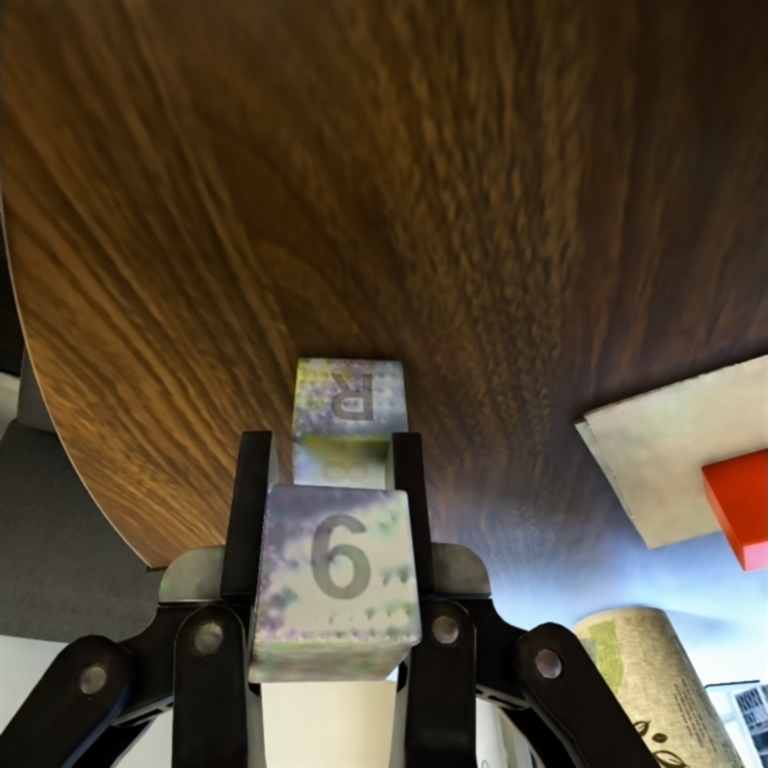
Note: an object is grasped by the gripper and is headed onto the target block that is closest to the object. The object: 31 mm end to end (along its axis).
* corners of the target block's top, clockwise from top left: (290, 439), (410, 441), (396, 500), (294, 499)
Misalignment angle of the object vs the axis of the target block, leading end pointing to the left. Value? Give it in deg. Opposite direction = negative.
+1
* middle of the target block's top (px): (348, 472)
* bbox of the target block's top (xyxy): [290, 439, 410, 500]
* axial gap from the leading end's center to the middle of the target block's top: 1.9 cm
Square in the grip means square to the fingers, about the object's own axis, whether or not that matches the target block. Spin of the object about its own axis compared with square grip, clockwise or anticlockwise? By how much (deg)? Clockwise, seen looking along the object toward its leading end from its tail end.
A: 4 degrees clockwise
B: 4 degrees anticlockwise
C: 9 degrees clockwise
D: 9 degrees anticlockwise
C
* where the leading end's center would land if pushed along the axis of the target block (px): (330, 449)
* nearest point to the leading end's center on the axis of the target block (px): (348, 538)
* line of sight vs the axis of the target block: 58 degrees
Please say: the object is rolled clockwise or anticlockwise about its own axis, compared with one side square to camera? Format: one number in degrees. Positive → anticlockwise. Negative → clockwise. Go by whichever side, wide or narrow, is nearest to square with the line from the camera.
-9
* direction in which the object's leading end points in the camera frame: [-0.06, -0.75, 0.66]
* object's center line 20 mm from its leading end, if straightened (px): (327, 607)
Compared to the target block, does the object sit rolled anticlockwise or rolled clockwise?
clockwise
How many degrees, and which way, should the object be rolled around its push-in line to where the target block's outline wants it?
8° counterclockwise.
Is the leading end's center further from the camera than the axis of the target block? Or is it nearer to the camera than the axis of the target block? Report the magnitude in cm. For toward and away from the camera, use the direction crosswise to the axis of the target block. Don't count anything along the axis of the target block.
1.1 cm nearer
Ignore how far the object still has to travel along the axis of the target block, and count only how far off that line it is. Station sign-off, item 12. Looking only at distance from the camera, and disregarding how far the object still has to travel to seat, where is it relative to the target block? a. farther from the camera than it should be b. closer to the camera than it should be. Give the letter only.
b
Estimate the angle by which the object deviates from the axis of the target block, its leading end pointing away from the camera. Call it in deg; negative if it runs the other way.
0
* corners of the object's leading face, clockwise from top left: (268, 479), (408, 488), (378, 548), (260, 543)
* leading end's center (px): (329, 517)
